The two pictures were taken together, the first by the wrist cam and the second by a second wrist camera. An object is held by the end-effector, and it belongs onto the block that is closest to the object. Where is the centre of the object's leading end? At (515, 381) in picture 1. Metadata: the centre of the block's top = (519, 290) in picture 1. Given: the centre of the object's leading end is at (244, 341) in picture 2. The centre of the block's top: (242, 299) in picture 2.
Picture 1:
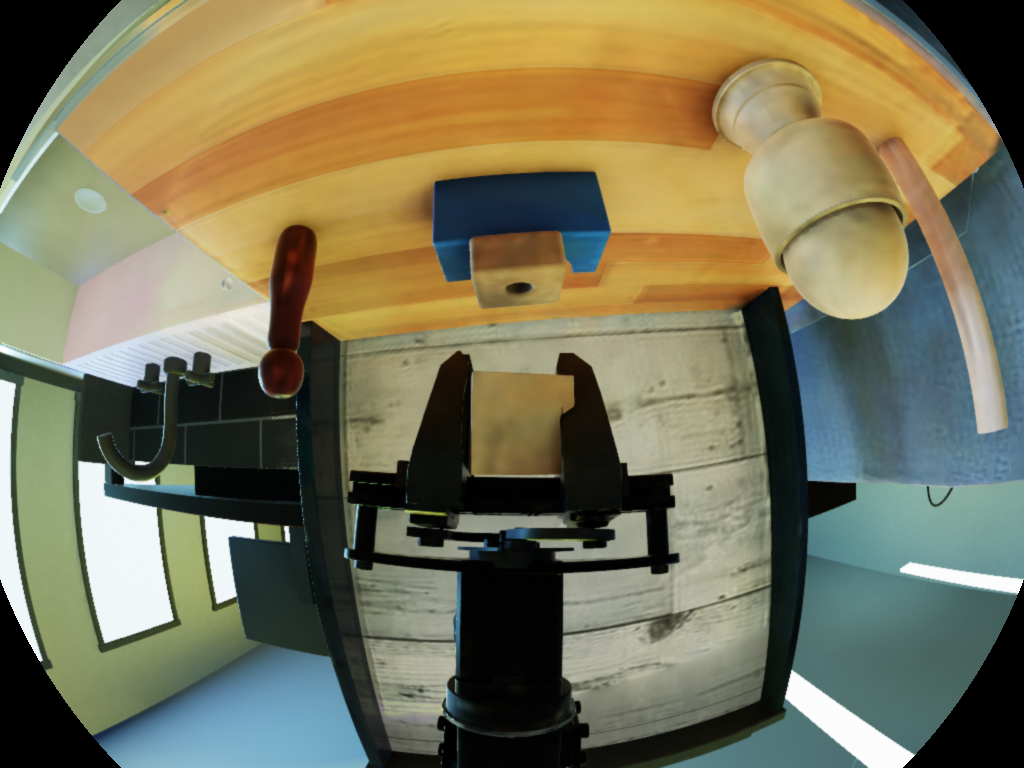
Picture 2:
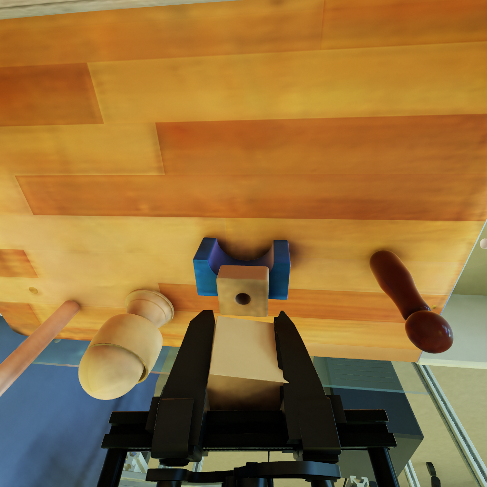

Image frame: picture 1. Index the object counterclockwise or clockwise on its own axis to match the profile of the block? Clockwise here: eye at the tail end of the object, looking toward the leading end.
Counterclockwise
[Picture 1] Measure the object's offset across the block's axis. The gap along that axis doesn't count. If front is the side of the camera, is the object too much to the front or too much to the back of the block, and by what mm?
Too much to the back, 1.6 mm.
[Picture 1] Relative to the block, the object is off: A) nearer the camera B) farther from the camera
B
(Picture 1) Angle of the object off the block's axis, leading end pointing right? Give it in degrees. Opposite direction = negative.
+5.5
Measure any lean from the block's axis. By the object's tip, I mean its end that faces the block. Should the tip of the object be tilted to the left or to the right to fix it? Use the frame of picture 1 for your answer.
The tip should be tilted to the left.
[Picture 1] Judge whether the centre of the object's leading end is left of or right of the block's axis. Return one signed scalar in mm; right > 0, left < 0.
-4.2
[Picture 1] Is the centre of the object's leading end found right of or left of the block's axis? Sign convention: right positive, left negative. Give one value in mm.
-4.2
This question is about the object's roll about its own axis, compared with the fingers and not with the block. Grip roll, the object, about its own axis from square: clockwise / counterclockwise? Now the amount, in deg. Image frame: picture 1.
11.0° clockwise
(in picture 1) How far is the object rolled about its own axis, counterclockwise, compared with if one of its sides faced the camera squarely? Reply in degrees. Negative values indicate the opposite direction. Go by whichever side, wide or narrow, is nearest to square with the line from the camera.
-10.5
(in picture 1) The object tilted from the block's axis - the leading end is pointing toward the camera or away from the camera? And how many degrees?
2.0° toward
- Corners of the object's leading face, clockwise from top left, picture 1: (472, 370), (574, 375), (548, 390), (466, 387)
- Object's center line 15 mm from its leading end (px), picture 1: (515, 428)
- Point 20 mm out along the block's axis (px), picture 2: (238, 325)
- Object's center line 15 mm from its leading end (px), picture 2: (244, 369)
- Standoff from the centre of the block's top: 31.2 mm
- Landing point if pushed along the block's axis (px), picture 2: (249, 297)
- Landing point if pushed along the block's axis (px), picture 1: (507, 293)
